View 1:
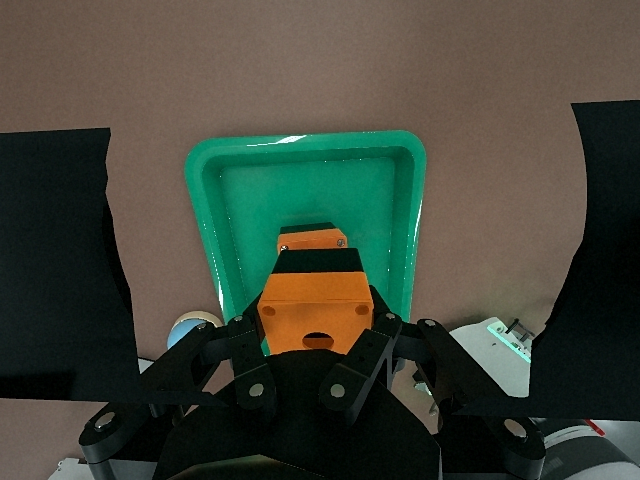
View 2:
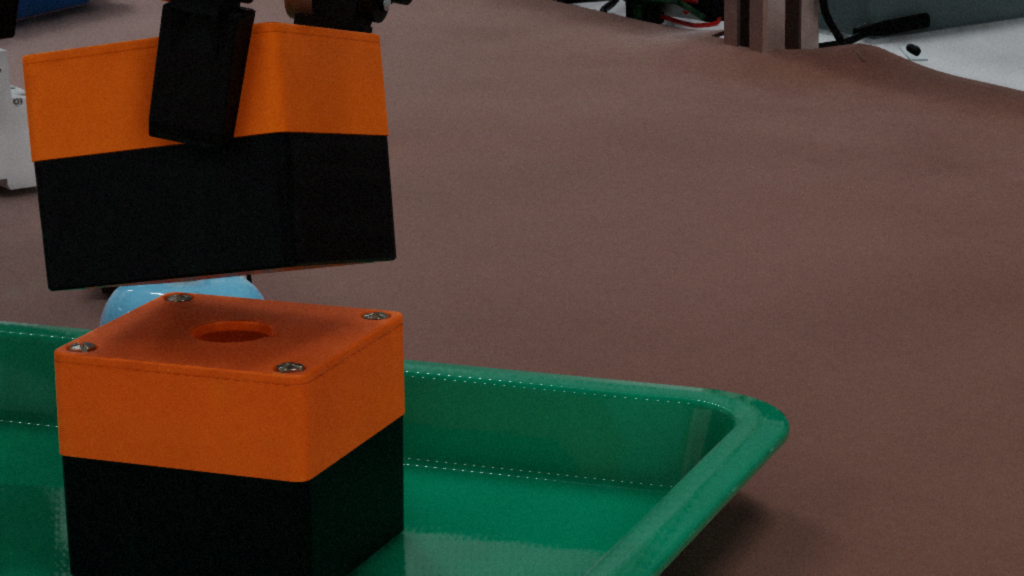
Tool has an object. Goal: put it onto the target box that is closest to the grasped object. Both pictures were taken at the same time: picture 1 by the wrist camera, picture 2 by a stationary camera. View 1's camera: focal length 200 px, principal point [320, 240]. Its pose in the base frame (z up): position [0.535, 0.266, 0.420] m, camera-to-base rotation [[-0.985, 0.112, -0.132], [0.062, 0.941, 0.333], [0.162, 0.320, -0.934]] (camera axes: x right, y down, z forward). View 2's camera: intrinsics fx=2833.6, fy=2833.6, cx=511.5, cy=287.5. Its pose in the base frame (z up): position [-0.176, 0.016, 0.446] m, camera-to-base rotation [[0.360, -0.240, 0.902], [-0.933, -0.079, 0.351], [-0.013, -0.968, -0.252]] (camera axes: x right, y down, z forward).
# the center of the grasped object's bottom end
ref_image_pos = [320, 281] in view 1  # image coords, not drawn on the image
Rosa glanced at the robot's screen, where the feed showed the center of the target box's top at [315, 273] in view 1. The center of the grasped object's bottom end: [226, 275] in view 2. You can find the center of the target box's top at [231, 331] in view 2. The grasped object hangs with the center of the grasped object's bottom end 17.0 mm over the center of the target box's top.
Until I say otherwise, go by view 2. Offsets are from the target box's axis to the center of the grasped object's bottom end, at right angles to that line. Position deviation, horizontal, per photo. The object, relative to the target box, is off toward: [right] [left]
Left

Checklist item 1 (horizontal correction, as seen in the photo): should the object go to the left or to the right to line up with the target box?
Right

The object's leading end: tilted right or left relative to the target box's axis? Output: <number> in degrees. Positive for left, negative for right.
-3

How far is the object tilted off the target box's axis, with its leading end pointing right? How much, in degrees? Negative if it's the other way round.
+3

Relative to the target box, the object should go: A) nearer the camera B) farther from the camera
B

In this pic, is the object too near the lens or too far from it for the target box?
Too near

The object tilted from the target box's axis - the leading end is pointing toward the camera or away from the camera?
Toward
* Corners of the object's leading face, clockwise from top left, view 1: [279, 249], [358, 247], [355, 308], [290, 309]
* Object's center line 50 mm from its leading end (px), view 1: [318, 325]
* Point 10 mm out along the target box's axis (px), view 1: [316, 278]
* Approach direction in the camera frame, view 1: [-0.16, -0.32, 0.93]
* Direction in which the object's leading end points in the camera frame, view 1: [0.04, -0.49, 0.87]
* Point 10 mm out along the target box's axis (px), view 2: [230, 296]
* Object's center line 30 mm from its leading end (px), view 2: [216, 168]
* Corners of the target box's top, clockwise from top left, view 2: [47, 351], [168, 289], [408, 311], [303, 377]
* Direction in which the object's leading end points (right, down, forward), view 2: [0.09, 1.00, 0.00]
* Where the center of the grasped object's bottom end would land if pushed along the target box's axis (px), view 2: [228, 333]
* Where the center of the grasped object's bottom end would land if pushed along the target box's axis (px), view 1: [318, 273]
